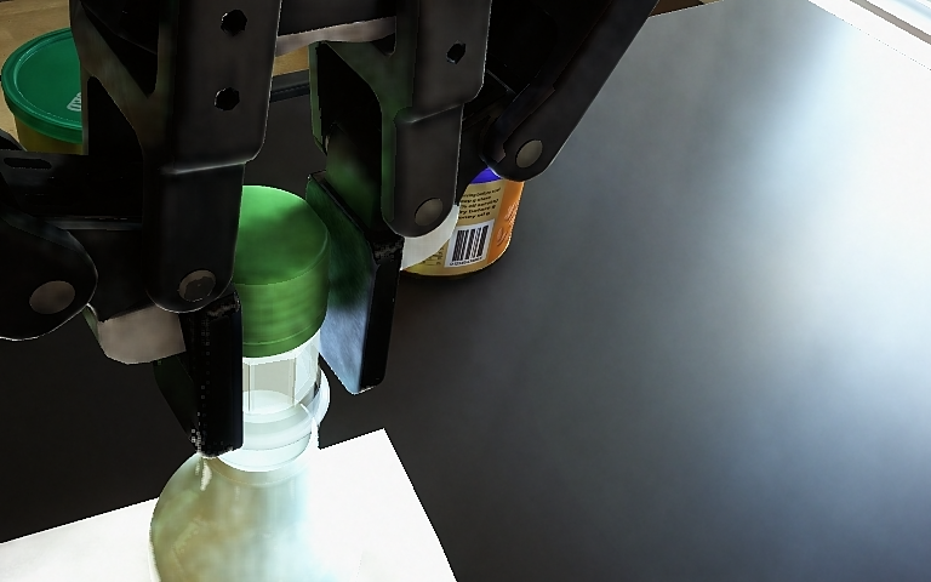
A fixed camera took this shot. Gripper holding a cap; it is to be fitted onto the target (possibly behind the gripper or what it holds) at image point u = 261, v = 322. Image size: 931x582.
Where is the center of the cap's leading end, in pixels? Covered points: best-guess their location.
[253, 303]

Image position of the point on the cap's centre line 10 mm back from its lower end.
[254, 262]

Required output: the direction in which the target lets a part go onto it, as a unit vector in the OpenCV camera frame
[-0.16, 0.72, 0.67]

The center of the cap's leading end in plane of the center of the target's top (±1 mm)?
no

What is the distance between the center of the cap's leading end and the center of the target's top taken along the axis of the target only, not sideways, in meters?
0.0029 m

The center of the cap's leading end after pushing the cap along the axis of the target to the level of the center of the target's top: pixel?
[253, 315]

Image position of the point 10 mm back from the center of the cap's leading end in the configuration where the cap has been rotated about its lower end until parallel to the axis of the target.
[253, 261]

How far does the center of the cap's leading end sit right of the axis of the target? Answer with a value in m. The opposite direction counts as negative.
-0.0014

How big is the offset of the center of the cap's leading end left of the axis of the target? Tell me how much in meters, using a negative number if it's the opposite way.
0.0014

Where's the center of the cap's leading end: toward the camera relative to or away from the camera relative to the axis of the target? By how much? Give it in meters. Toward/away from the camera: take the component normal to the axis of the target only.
away, 0.0018 m
